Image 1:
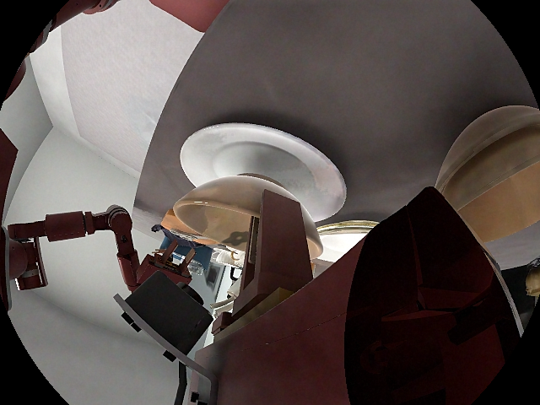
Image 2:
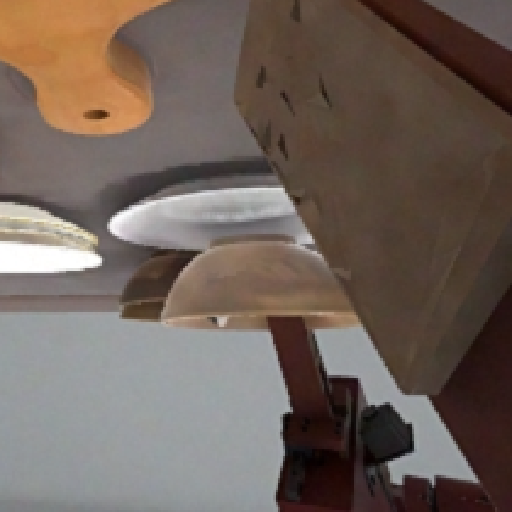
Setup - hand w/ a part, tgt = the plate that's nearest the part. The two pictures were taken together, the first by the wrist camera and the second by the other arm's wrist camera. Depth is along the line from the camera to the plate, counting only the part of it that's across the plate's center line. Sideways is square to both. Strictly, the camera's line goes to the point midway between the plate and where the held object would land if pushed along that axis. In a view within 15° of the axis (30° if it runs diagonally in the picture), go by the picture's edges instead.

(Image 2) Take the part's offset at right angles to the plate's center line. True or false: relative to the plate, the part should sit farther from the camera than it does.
False
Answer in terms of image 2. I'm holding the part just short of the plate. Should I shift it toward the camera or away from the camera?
I should shift it toward the camera.
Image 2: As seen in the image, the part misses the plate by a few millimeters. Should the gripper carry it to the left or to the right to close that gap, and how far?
To the left, 5.1 mm
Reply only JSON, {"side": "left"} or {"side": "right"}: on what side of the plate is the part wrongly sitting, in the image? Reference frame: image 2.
{"side": "right"}
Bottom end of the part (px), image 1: (259, 191)
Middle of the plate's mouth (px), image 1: (258, 190)
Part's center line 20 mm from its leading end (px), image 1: (254, 209)
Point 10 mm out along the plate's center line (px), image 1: (255, 198)
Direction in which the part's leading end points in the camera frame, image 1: [0.24, -0.87, 0.42]
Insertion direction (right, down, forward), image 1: [0.24, -0.88, 0.42]
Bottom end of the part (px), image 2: (251, 242)
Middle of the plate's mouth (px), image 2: (239, 225)
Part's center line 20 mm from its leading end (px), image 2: (257, 274)
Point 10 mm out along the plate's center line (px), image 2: (242, 241)
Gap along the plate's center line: 8.5 mm
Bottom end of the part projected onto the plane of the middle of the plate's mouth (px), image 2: (248, 229)
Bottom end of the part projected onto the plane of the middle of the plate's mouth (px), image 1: (262, 183)
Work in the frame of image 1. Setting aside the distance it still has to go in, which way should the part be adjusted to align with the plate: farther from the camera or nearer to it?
Farther
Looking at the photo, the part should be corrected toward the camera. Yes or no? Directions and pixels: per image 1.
No
